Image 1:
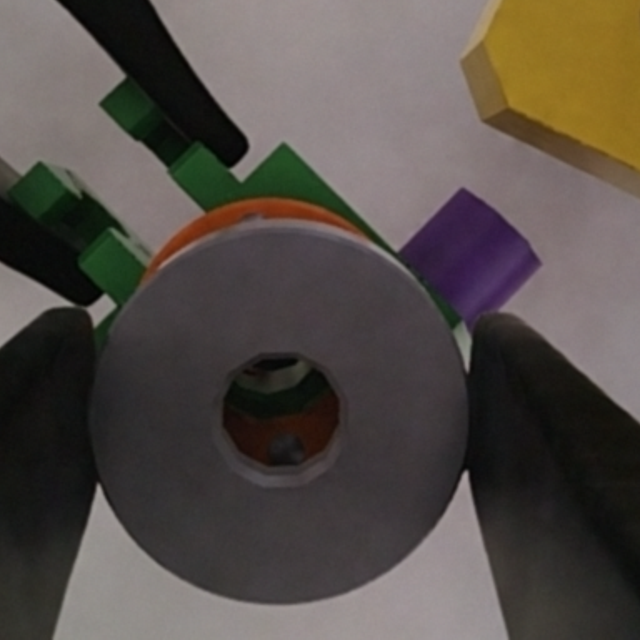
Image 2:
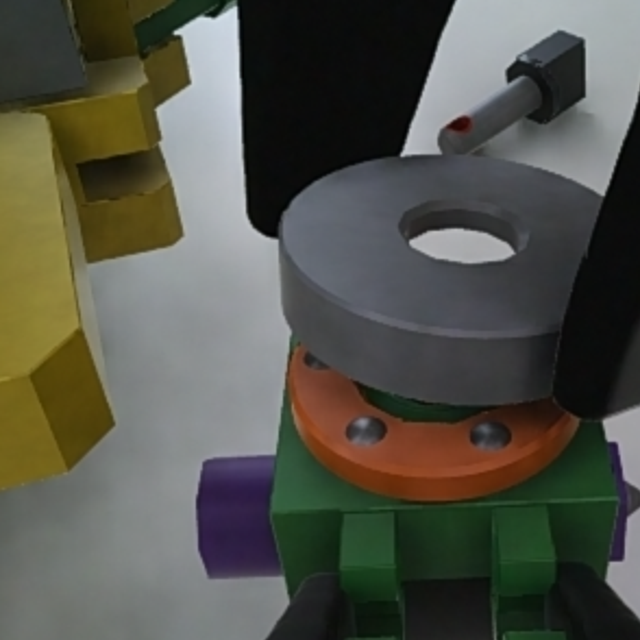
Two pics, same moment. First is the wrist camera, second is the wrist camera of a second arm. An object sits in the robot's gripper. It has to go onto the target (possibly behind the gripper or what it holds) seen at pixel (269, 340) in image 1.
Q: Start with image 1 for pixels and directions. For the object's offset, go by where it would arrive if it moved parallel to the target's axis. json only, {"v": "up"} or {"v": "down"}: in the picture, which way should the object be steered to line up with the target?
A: {"v": "up"}
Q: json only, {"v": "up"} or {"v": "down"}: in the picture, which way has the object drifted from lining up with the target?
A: {"v": "down"}
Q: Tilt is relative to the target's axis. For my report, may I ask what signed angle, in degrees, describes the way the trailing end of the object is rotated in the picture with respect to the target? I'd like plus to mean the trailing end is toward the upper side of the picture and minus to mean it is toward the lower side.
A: -8°
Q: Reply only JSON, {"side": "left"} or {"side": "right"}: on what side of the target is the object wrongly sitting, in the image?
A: {"side": "right"}
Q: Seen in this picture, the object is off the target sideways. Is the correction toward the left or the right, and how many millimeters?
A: Toward the left, 2 mm
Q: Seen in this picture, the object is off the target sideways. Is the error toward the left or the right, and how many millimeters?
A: Toward the right, 2 mm
